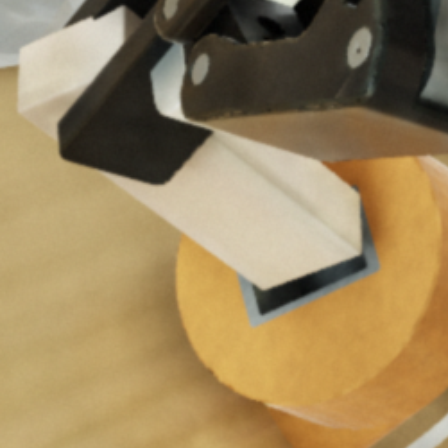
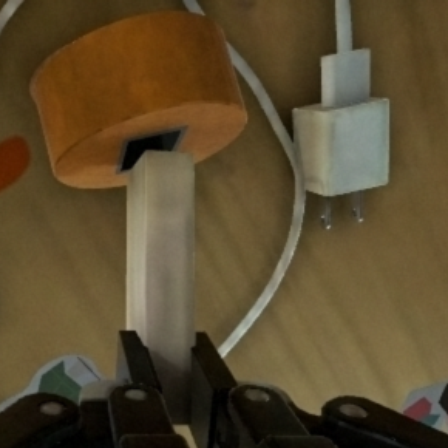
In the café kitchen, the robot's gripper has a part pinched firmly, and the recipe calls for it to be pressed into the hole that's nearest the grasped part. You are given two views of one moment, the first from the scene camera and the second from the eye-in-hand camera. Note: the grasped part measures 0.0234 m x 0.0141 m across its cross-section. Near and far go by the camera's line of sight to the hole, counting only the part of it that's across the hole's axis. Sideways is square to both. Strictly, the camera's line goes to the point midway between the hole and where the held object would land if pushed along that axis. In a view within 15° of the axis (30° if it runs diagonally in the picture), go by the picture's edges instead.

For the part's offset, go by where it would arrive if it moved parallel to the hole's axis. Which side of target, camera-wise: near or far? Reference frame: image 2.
Near.
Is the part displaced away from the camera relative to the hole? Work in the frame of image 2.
No
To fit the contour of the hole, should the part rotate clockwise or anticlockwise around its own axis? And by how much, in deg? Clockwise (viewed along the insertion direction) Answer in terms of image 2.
Anticlockwise, 6.6 degrees
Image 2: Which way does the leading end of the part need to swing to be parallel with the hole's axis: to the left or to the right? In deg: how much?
Left, 14.1 degrees
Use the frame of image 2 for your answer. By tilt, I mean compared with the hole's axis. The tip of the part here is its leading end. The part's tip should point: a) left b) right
a
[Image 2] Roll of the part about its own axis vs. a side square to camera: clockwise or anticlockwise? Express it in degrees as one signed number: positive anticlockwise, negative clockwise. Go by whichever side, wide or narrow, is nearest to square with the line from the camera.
-15.7
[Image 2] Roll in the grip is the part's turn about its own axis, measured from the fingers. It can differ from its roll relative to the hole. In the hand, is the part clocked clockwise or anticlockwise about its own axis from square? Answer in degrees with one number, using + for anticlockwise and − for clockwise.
-5.8
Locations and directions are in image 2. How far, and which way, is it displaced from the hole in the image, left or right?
2 mm right
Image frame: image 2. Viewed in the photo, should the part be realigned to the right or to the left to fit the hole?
Left
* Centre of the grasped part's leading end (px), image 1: (311, 243)
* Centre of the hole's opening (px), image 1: (303, 256)
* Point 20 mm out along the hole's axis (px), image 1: (253, 231)
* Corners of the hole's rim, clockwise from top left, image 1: (241, 245), (347, 196), (367, 267), (260, 316)
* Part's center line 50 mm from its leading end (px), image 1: (156, 123)
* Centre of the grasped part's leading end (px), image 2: (158, 163)
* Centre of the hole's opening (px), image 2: (149, 152)
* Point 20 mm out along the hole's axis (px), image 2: (165, 214)
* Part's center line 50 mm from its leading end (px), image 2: (158, 332)
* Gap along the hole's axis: 6 mm
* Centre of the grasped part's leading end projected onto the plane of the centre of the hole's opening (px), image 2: (153, 145)
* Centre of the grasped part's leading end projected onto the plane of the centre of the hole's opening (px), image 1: (325, 250)
